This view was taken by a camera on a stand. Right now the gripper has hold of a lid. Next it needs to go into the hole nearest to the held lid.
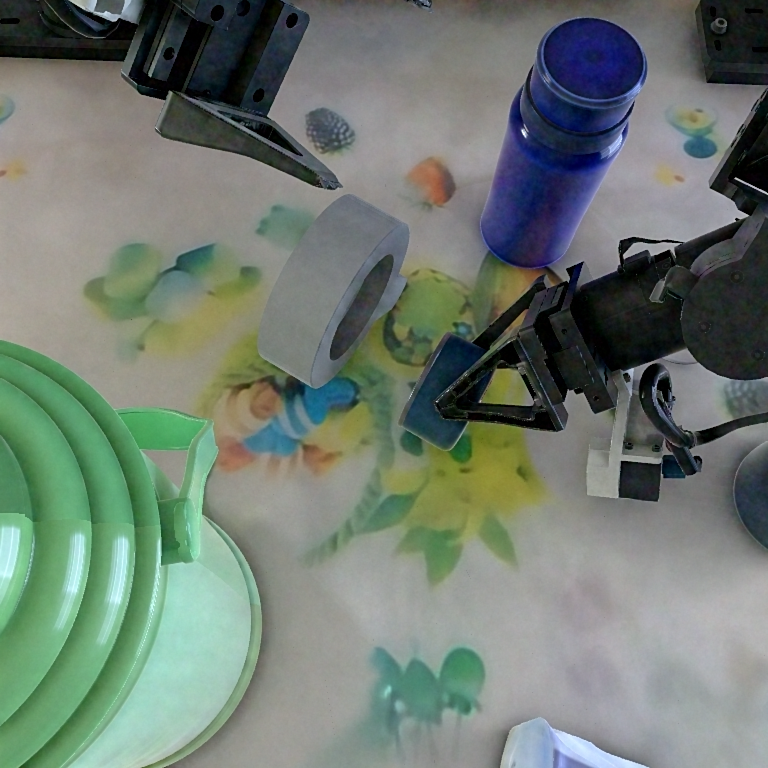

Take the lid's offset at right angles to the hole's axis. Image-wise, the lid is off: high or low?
Low
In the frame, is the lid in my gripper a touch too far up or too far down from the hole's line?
down
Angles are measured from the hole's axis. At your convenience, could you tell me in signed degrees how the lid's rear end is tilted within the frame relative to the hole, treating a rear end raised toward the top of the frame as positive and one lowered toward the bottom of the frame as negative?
+2°
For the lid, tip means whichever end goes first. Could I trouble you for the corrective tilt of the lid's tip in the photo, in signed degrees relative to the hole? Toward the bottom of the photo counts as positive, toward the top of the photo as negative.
-2°
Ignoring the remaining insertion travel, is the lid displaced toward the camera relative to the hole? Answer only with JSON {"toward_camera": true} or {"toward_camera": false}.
{"toward_camera": false}
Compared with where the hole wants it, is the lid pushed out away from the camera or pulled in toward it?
Pushed out
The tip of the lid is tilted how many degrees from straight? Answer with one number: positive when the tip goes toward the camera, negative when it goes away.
+3°
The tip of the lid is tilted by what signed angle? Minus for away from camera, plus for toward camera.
+3°
